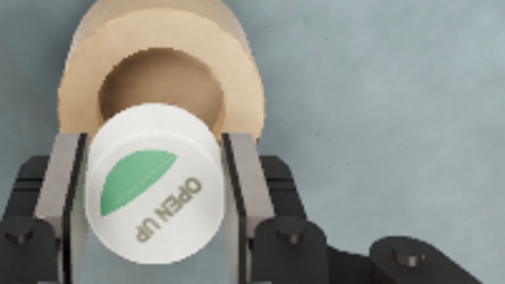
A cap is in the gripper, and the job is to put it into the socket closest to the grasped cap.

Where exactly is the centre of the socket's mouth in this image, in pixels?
(160, 109)
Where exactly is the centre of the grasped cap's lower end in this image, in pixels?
(154, 168)
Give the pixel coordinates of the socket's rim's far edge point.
(161, 170)
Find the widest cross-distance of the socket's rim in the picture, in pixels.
129 px
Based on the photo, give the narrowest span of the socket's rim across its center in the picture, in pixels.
122 px
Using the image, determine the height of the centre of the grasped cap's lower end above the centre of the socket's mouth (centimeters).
1.79 cm
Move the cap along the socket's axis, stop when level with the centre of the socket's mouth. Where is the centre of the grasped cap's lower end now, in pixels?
(154, 133)
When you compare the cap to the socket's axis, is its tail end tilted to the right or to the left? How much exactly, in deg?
right, 1°
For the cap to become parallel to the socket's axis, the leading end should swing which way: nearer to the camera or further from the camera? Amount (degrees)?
0°
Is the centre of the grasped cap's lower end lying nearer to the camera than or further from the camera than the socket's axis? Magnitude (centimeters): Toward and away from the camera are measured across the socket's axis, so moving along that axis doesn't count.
further, 0.62 cm
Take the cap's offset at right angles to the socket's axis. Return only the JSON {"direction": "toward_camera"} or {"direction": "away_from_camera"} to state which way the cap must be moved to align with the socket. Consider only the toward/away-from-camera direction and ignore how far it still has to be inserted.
{"direction": "toward_camera"}
